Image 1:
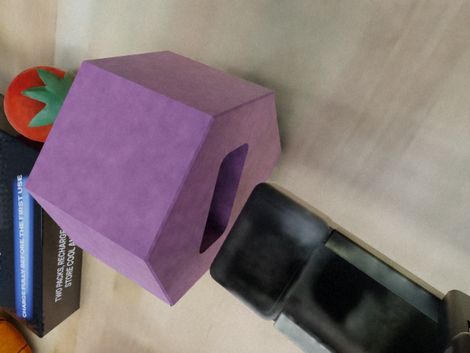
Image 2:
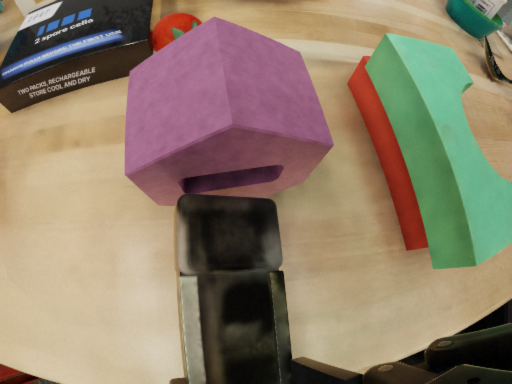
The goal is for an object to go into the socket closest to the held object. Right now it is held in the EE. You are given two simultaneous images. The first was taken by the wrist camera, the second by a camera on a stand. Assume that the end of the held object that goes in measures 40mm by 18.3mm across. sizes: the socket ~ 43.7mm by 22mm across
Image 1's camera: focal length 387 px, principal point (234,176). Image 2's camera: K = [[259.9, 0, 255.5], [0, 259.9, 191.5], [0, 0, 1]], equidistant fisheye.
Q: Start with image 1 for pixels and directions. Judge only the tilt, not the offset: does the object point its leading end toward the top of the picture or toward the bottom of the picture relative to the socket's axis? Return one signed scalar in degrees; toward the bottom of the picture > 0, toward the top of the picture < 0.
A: -8
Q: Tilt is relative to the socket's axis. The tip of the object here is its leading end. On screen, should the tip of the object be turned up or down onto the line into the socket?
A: down
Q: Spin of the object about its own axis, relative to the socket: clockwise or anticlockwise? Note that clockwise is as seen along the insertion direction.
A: Clockwise
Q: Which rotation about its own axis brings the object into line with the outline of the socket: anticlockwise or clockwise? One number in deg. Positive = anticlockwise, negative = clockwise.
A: 19
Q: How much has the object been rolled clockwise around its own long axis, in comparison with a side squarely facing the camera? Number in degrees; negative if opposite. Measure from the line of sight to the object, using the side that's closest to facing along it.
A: -20
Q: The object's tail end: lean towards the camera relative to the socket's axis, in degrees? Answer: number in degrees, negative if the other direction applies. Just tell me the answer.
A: 1
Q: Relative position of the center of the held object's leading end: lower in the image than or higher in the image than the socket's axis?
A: Lower
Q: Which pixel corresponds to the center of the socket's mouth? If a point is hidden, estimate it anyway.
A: (223,199)
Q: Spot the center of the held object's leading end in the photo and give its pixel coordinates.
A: (238,223)
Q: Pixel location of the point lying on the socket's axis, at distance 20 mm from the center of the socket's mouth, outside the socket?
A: (271,223)
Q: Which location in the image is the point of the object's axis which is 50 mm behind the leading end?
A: (360,312)
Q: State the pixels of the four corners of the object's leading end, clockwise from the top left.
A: (255,180), (271,179), (223,260), (204,270)
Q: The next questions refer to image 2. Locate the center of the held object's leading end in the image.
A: (225,200)
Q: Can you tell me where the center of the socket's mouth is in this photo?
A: (231,180)
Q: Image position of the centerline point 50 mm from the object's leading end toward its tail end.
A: (234,329)
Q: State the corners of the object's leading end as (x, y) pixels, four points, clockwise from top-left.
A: (182,189), (276,196), (259,209), (176,204)
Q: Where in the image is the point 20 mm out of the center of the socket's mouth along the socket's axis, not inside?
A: (239,226)
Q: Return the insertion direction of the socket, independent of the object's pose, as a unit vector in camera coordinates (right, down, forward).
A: [-0.18, -0.95, 0.26]
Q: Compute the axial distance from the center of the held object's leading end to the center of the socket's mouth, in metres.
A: 0.0094 m
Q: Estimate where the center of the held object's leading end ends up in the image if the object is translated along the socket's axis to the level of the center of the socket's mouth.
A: (222,178)
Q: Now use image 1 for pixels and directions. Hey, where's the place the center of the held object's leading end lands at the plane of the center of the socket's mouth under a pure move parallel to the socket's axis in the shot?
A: (216,212)
